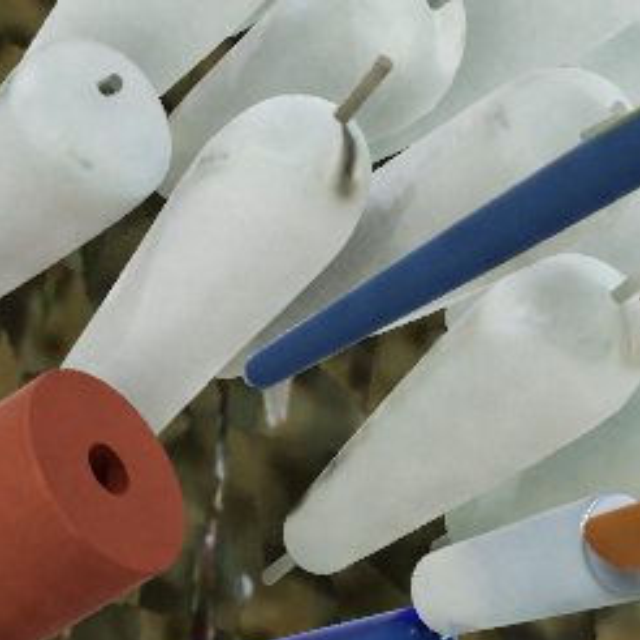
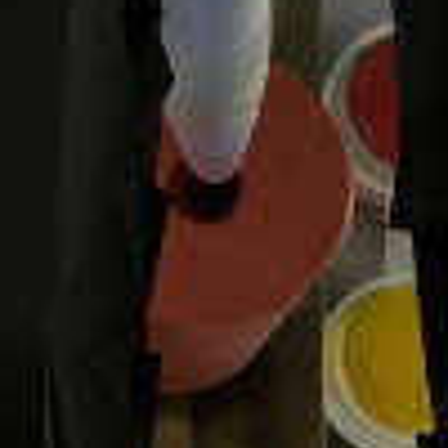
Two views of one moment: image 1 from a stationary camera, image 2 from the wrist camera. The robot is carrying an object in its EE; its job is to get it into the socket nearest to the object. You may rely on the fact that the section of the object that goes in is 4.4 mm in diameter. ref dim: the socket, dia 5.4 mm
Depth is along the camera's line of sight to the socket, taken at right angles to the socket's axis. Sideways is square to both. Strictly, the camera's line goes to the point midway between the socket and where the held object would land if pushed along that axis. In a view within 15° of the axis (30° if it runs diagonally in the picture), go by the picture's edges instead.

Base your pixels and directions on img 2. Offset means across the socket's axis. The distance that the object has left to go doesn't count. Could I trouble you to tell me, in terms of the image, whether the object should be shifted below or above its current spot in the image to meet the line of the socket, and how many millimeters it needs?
Below, 1.6 mm
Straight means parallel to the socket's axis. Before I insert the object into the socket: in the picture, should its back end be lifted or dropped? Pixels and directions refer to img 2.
Dropped
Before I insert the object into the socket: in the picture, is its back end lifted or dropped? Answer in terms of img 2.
Lifted
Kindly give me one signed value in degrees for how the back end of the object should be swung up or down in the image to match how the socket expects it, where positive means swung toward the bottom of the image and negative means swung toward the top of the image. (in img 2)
+4°
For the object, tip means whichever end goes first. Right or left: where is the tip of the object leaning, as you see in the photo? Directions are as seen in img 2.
left
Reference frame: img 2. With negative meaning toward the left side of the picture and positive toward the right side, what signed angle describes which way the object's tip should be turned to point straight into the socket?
+3°
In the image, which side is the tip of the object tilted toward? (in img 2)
Left
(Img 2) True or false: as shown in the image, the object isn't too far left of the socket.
True
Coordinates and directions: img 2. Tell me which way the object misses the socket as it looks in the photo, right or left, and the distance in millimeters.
Right, 1.9 millimeters
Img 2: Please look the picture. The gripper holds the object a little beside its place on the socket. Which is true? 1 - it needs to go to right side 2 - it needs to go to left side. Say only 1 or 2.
2
